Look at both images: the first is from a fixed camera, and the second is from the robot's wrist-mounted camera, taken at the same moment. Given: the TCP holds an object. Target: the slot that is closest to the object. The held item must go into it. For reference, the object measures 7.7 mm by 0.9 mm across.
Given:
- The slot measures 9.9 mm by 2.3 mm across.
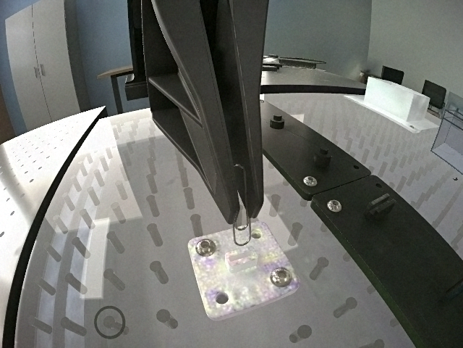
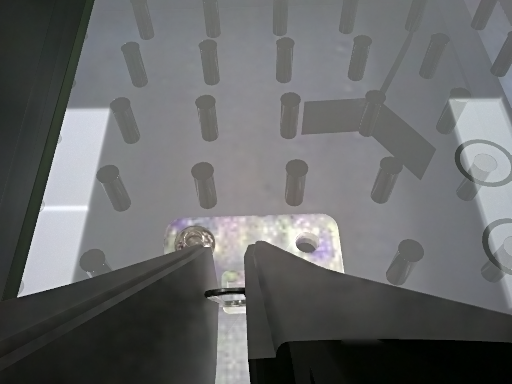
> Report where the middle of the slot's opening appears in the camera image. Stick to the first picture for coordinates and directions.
[241, 255]

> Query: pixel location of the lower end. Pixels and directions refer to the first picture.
[243, 245]

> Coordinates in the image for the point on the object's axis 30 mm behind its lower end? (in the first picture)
[238, 177]

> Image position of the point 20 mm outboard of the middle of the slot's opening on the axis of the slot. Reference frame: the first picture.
[243, 224]

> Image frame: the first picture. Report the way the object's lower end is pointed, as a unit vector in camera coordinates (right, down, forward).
[0.08, 0.94, 0.32]

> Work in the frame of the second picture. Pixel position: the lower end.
[241, 304]

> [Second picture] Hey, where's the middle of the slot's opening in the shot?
[252, 285]

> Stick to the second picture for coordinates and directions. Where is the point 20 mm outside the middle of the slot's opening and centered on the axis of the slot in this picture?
[249, 238]

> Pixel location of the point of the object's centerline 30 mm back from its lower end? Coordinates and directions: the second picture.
[227, 294]

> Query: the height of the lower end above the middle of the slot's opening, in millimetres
0.7 mm

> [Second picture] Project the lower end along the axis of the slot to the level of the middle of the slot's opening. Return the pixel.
[241, 305]

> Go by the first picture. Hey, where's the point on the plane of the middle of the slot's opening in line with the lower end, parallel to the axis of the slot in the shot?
[243, 246]

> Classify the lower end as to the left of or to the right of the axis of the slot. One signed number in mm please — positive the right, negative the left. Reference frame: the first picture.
0.4

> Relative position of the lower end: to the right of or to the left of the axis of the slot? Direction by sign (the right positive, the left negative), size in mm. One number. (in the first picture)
0.4

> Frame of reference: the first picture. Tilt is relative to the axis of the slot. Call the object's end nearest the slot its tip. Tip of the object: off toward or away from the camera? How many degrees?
Toward, 17°

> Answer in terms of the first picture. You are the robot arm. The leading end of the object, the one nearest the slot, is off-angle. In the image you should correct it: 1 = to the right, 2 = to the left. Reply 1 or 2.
2

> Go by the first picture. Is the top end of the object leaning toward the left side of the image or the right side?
Left side

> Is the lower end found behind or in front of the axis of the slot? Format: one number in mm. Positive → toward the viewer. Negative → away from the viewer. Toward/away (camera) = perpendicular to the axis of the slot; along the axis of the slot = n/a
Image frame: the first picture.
-4.7

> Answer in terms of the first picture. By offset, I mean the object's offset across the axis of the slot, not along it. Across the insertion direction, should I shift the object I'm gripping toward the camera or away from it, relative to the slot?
I should shift it toward the camera.

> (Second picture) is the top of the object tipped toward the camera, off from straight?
yes

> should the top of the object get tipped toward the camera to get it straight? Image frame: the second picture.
no
